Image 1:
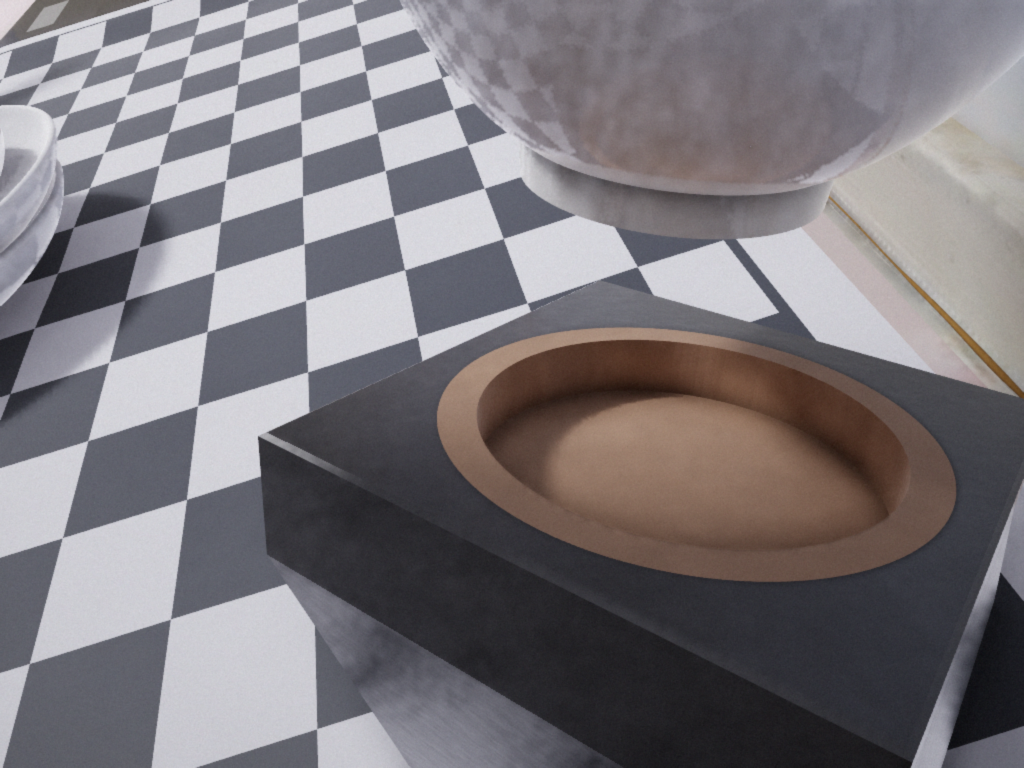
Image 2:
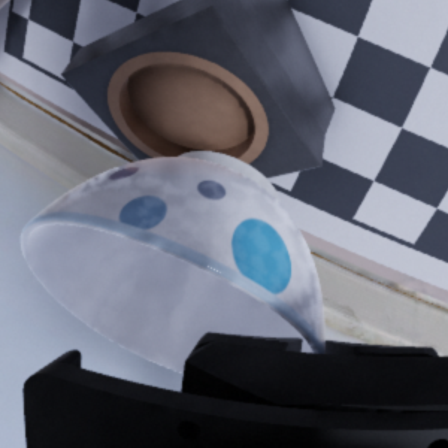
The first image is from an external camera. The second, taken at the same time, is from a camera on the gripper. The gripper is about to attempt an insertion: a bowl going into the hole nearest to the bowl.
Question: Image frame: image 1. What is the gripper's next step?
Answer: Swing the bowl's tail end 7 deg away from the viewer, pivoting on its leading end. Move the bowl 8.6 mm to the right and 25.7 mm toward the viewer. Then push it straight in.
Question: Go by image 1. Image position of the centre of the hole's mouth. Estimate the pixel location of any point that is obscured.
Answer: [686, 422]
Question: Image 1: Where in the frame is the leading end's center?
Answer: [669, 180]
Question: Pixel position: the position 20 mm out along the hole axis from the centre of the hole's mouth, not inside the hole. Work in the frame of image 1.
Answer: [705, 305]
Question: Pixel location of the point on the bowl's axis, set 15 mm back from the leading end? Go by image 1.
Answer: [683, 91]
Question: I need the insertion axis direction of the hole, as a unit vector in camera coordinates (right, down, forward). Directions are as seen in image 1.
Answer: [-0.06, 0.90, 0.44]
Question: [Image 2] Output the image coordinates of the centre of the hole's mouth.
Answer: [185, 119]
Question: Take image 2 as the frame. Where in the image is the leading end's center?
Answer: [222, 193]
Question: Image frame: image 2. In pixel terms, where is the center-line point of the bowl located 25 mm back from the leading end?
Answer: [201, 238]
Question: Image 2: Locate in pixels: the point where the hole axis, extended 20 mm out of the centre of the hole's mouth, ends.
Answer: [172, 150]
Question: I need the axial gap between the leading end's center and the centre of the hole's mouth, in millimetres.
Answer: 32.4
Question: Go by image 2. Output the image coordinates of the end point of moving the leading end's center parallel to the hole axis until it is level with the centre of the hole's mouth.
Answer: [238, 139]
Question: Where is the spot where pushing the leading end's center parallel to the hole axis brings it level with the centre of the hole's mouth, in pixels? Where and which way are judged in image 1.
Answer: [645, 353]
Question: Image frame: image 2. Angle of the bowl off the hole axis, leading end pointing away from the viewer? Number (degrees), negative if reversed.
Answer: +1
